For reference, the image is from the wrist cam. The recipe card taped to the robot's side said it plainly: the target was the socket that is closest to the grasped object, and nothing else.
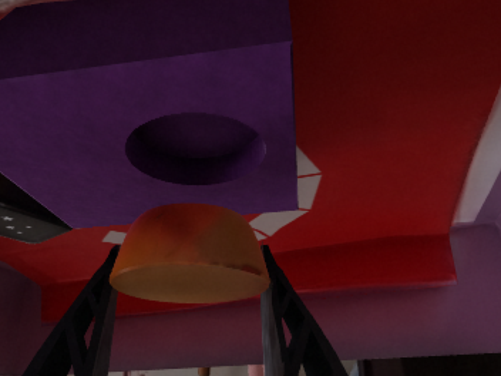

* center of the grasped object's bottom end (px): (192, 225)
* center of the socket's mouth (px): (196, 154)
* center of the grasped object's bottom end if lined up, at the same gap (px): (195, 222)
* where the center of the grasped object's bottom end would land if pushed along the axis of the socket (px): (192, 158)
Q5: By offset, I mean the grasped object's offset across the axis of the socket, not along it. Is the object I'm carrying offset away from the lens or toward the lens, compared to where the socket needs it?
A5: It's offset away from the lens.
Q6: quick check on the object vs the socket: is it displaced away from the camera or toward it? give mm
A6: away from the camera, 2.3 mm
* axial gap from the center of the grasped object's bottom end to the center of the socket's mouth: 20.4 mm
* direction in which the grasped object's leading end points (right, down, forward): [0.00, -0.92, 0.40]
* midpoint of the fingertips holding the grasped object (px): (192, 231)
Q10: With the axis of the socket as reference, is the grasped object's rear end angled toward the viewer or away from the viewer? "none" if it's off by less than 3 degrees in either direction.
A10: none
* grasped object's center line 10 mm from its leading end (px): (191, 261)
